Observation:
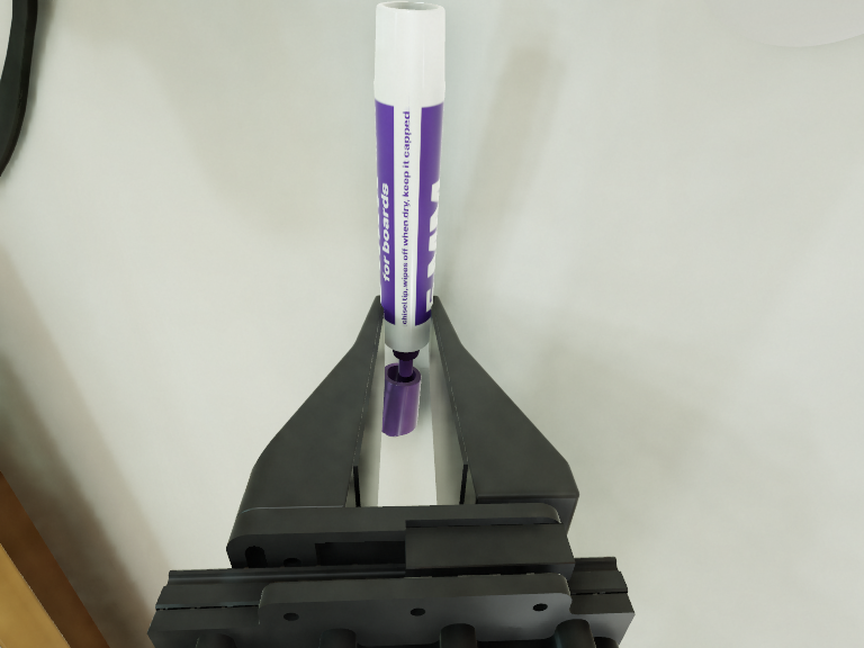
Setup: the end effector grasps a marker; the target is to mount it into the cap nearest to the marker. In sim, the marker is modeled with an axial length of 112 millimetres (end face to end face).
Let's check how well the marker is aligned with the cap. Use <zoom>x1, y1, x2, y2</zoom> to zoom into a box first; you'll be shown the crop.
<zoom>330, 280, 470, 420</zoom>
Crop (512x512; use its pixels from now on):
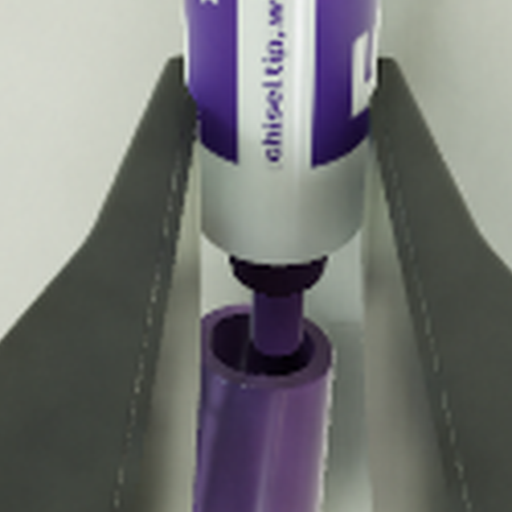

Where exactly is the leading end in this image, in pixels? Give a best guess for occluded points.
[276, 352]

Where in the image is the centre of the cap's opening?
[261, 343]

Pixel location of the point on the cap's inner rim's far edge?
[266, 313]

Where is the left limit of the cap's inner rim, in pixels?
[207, 335]

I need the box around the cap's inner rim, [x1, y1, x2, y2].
[208, 312, 314, 376]

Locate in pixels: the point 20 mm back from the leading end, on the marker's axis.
[279, 198]

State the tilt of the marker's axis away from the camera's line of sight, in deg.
44°

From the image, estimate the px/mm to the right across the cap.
9.6

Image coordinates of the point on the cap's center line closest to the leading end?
[267, 308]

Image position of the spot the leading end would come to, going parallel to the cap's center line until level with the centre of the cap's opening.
[271, 388]

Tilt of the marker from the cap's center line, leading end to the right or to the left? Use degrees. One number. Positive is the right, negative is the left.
6

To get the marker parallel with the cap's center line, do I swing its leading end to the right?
No

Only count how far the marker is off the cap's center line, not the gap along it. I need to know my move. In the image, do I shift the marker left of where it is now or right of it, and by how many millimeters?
Left of it, 2 mm

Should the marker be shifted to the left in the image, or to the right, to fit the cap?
It should be shifted to the left.

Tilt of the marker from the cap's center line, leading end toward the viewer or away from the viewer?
Away

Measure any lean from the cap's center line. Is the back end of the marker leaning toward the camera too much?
Yes

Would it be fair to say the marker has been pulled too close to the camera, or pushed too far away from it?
pulled

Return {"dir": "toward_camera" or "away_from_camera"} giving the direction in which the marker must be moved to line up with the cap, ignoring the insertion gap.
{"dir": "away_from_camera"}

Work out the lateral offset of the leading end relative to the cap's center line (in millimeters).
7 mm
